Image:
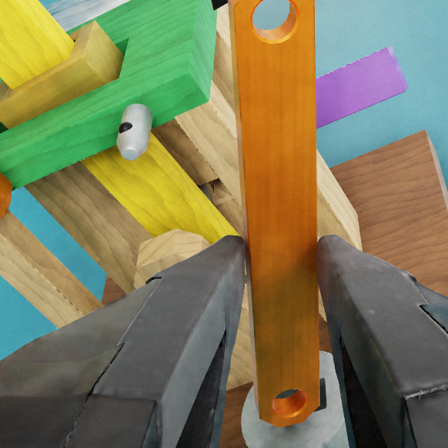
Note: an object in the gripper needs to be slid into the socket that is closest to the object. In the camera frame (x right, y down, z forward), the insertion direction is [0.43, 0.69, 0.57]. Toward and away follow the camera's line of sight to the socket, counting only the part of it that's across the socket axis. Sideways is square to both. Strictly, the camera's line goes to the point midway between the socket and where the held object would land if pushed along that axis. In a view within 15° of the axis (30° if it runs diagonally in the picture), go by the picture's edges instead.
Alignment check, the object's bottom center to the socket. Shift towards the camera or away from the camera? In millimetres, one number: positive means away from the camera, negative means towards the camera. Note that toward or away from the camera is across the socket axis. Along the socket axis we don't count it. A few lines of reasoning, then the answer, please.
Bottom at x=287, y=416, socket at x=294, y=402
Gap along the axis ≈ 3.6 mm
Pushed straight in, it lands at x=294, y=424
Its miss has a component of 15.6 px towards the camera
Scale that way ≈ 3.24 px/mm
Offset = 15.6 / 3.24 = 4.8 mm
Answer: +4.8

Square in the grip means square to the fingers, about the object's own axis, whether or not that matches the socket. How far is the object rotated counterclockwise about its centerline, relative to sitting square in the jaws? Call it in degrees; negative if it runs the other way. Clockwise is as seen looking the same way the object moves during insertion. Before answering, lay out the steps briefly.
Across its bottom, its midline runs from x=269, y=420 to x=306, y=412
Square in the fingers, that would run from x=268, y=416 to x=306, y=415
So it's rolled about 14° counterclockwise
Answer: +14

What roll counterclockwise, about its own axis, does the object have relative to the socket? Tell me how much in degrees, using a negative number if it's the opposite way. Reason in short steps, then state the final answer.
Across its bottom, its midline runs from x=269, y=420 to x=306, y=412
Matched to the socket, that would run from x=268, y=416 to x=306, y=415
So it's rolled about 15° counterclockwise
Answer: +15

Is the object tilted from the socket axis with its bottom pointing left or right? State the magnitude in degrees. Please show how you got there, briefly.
Bottom at x=287, y=416
50 mm back along its center line: x=280, y=238
If it were straight, that would be at x=171, y=286
The difference has a component of 113.5 px right
At about 5.12 px/mm, that's 113.5 / 5.12 = 22.2 mm
Its back end leans asin(22.2 / 50) = 26° that way, so its bottom points left
Answer: Left, 26°

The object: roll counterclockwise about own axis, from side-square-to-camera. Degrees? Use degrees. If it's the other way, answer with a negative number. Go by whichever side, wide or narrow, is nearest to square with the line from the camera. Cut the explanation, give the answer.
+12

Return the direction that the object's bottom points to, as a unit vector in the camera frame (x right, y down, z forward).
[0.01, 0.87, 0.49]

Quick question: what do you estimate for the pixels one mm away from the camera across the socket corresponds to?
3.2

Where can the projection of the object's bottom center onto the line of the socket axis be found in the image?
x=287, y=394
